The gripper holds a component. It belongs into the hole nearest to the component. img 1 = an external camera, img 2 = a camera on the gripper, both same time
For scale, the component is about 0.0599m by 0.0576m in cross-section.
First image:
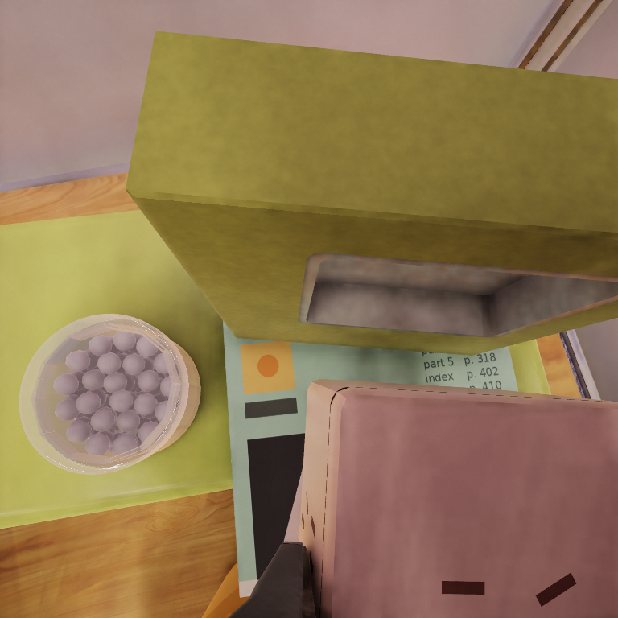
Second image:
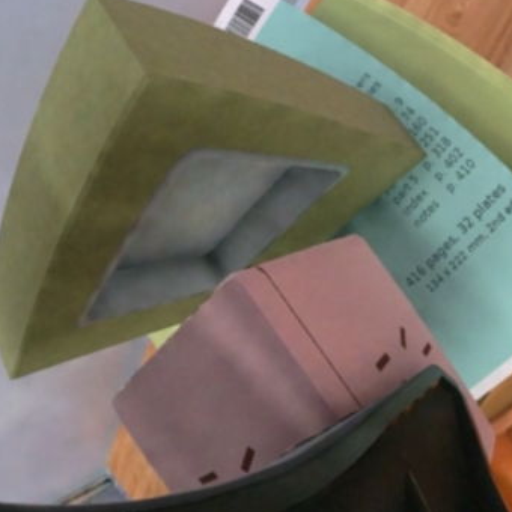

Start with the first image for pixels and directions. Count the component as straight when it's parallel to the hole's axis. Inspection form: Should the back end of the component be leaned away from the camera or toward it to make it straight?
The back end should be leaned 5° toward the camera.
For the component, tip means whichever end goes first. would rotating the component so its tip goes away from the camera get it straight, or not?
yes
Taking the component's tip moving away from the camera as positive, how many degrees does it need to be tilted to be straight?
5°
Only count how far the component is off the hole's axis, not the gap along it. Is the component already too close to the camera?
Yes
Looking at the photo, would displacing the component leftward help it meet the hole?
Yes
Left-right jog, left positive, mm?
3 mm
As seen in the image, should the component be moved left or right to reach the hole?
Left
